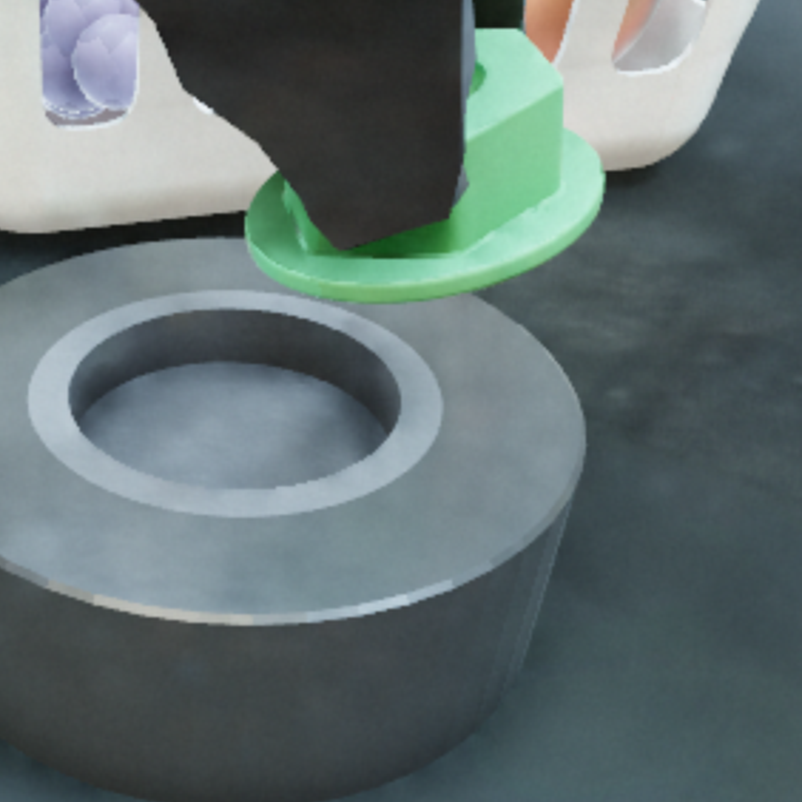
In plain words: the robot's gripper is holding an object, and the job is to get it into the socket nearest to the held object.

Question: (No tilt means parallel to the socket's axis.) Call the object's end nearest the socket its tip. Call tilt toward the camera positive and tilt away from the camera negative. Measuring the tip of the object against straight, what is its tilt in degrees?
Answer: -3°
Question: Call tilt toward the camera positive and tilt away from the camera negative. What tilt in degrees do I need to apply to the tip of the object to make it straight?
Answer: +3°
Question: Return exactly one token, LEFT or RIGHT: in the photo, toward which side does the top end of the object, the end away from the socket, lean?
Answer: LEFT
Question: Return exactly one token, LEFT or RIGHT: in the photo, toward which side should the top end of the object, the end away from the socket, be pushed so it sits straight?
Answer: RIGHT
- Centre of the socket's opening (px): x=233, y=390
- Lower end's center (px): x=418, y=212
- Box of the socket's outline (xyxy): [69, 308, 401, 489]
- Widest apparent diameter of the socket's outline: 332 px
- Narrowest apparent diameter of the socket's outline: 180 px
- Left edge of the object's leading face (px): x=248, y=234
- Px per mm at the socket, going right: 8.7
